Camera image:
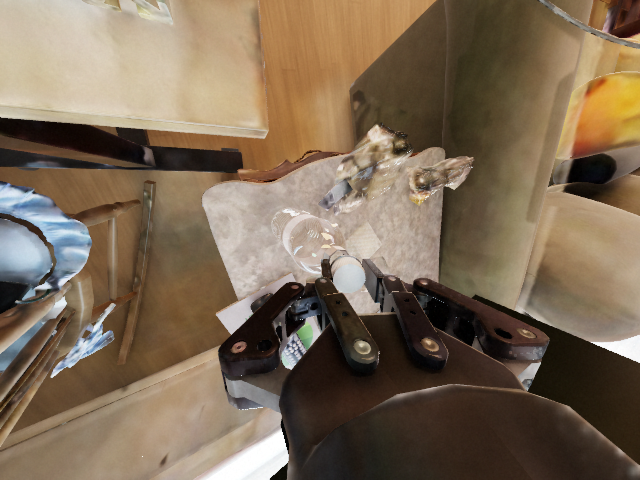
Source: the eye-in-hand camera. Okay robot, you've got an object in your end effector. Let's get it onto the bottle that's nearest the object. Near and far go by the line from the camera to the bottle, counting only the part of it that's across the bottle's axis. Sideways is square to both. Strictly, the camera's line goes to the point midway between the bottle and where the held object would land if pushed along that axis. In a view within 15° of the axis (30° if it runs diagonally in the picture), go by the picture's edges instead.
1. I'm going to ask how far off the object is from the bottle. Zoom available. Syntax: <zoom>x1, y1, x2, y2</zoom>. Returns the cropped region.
<zoom>290, 200, 390, 300</zoom>
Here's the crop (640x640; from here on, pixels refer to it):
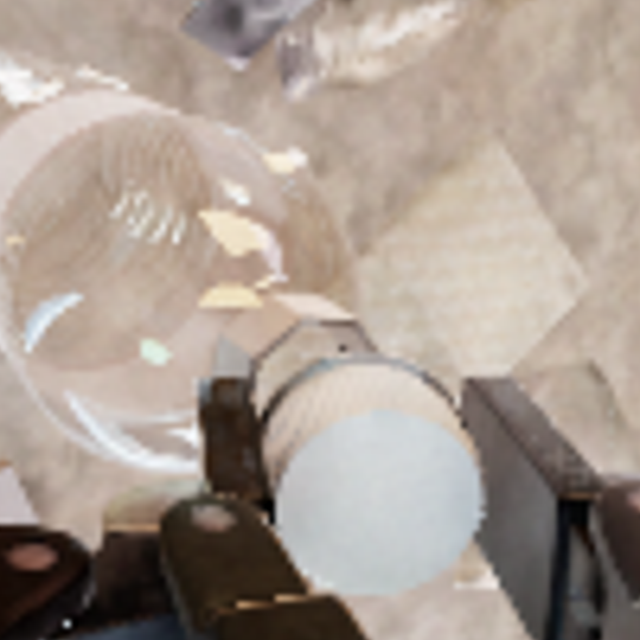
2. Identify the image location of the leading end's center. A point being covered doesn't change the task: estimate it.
[357, 450]
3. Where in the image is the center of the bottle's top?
[315, 392]
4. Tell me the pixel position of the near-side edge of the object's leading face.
[279, 384]
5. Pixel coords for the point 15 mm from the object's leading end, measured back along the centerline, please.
[377, 503]
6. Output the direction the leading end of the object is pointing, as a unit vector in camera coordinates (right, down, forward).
[-0.04, -0.30, 0.95]
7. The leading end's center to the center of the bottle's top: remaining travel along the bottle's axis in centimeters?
0.82 cm
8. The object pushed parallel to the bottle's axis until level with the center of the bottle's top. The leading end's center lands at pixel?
[328, 428]
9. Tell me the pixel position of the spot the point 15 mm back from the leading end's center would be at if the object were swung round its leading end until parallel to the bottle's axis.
[417, 496]
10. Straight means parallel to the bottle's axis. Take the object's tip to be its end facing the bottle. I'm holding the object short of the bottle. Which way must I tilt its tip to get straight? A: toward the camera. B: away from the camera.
A
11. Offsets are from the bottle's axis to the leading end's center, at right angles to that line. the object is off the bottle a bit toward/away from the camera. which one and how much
away, 5.7 mm
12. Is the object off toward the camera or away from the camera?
away from the camera
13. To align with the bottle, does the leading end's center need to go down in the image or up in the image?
Up
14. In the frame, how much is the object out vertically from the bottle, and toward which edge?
3.0 mm, toward the bottom edge
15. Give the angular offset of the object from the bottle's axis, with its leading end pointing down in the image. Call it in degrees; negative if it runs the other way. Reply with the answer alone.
-15
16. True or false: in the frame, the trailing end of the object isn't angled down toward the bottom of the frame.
False
